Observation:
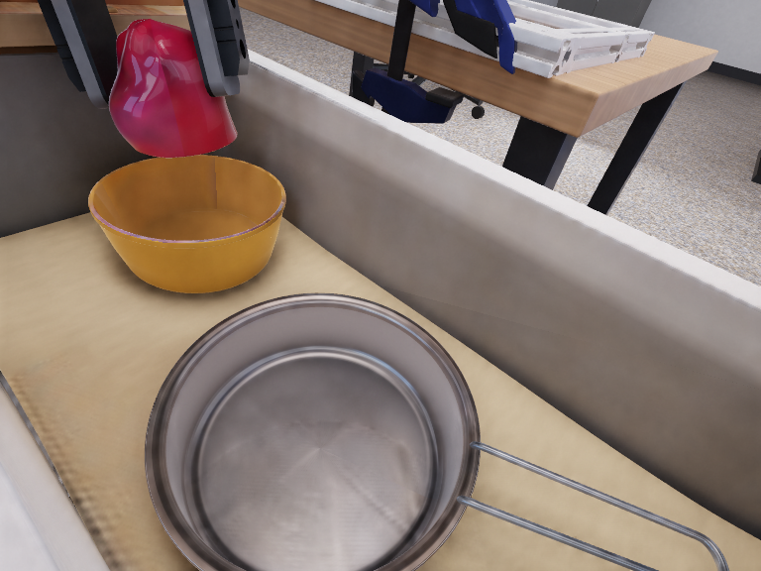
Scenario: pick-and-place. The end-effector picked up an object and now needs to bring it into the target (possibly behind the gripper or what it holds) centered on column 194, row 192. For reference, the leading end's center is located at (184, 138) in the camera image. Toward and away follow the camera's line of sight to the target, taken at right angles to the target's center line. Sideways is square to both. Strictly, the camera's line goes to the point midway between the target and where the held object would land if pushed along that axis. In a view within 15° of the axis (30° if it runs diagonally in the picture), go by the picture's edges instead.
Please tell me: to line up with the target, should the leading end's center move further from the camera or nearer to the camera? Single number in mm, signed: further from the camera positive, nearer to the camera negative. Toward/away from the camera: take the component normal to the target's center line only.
0.8

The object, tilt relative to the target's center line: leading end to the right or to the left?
Right

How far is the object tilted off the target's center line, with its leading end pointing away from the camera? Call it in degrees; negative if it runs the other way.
-2.9

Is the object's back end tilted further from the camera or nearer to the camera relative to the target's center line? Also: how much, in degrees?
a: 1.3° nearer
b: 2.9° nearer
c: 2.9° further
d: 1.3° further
c

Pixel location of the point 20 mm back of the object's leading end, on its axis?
(171, 87)

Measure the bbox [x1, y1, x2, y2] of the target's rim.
[94, 155, 281, 241]

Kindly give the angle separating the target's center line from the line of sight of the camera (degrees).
61.0°

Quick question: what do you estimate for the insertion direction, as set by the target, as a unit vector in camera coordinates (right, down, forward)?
[-0.16, 0.75, 0.64]

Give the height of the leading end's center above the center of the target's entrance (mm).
26.0 mm

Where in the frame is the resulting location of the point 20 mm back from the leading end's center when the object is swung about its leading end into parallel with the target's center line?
(176, 87)

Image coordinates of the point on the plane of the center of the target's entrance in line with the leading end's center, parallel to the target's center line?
(192, 193)
